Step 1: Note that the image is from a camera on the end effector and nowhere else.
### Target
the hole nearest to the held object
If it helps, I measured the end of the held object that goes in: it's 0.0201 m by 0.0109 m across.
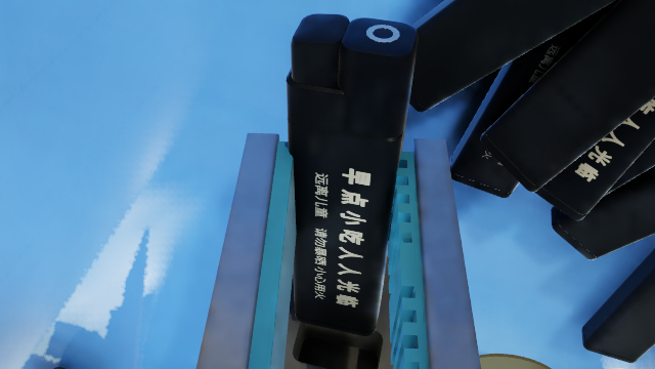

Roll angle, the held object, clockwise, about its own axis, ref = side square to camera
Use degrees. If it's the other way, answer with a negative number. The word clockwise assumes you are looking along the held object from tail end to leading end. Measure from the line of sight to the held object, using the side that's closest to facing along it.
+10
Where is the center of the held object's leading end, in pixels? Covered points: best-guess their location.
(337, 312)
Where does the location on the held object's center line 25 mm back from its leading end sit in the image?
(340, 248)
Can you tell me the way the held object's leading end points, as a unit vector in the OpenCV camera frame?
[-0.02, 0.71, 0.70]
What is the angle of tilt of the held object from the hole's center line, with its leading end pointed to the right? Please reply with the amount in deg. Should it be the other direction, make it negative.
0
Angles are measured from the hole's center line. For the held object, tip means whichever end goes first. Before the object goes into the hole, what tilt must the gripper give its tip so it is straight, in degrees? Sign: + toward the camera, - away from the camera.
-12°
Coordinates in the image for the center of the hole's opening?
(338, 346)
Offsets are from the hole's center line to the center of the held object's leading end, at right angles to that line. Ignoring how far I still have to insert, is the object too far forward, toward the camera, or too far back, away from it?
It's too far back.
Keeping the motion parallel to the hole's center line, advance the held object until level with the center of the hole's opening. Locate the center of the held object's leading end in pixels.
(337, 317)
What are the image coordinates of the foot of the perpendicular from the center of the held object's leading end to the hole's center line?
(338, 341)
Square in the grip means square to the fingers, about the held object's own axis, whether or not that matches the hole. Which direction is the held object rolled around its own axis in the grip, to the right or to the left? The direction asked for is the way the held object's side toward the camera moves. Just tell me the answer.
Left
